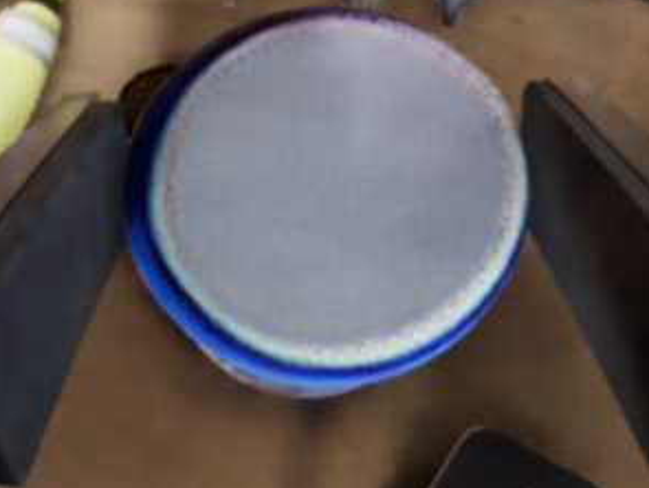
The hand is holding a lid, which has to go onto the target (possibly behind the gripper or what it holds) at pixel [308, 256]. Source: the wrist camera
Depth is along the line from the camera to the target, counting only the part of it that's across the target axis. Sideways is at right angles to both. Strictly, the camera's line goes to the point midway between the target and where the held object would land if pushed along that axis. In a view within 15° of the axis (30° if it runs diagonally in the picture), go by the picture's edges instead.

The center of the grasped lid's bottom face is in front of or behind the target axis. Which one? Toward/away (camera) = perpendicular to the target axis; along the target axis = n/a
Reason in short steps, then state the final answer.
Bottom at (326, 189), target at (308, 256)
Gap along the axis ≈ 31.7 mm
Pushed straight on, it lands at (293, 271)
Its miss has a component of 20.0 px toward the viewer
Scale that way ≈ 5.86 px/mm
Offset = 20.0 / 5.86 = 3.4 mm
=> in front
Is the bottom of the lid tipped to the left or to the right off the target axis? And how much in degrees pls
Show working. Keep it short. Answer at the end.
Bottom at (326, 189)
10 mm back along its center line: (324, 149)
If it were straight, that would be at (341, 150)
The difference has a component of 16.2 px to the left
At about 9.63 px/mm, that's 16.2 / 9.63 = 1.7 mm
Its top leans asin(1.7 / 10) = 10° that way, so its bottom points to the right
=> 10 degrees right
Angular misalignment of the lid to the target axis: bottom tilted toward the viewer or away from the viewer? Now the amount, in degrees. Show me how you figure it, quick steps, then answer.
Bottom at (326, 189)
10 mm back along its center line: (324, 149)
If it were straight, that would be at (341, 150)
The difference has a component of 5.4 px toward the viewer
At about 8.38 px/mm, that's 5.4 / 8.38 = 0.6 mm
Its top leans asin(0.6 / 10) = 3° that way, so its bottom points away from the viewer
=> 3 degrees away
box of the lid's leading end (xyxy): [133, 33, 519, 386]
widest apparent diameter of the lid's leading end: 387 px
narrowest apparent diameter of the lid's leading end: 353 px
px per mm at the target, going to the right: 6.2
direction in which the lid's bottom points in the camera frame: [-0.01, 0.47, 0.88]
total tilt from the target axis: 10 degrees
